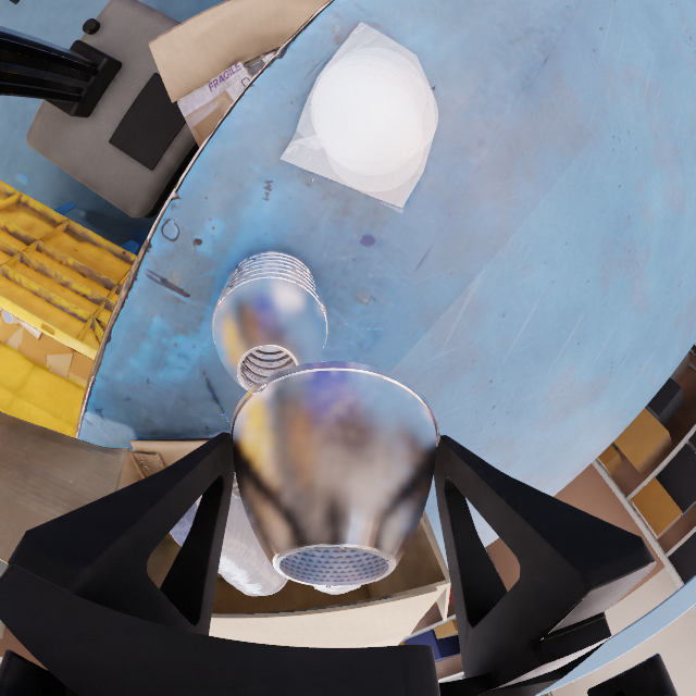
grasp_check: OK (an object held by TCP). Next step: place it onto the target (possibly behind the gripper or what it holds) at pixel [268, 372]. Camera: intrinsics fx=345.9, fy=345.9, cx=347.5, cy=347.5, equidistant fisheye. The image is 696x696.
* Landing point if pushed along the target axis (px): (315,352)
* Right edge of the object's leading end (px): (436,444)
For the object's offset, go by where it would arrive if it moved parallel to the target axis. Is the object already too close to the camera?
Yes
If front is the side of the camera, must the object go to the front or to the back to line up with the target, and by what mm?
To the back, 10.0 mm.
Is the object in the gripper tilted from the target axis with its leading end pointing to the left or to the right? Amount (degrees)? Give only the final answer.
Right, 9°
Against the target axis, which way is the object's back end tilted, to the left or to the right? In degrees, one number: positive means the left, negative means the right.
9
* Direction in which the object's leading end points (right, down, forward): [-0.02, -0.54, 0.84]
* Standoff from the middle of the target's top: 61.5 mm
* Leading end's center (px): (334,446)
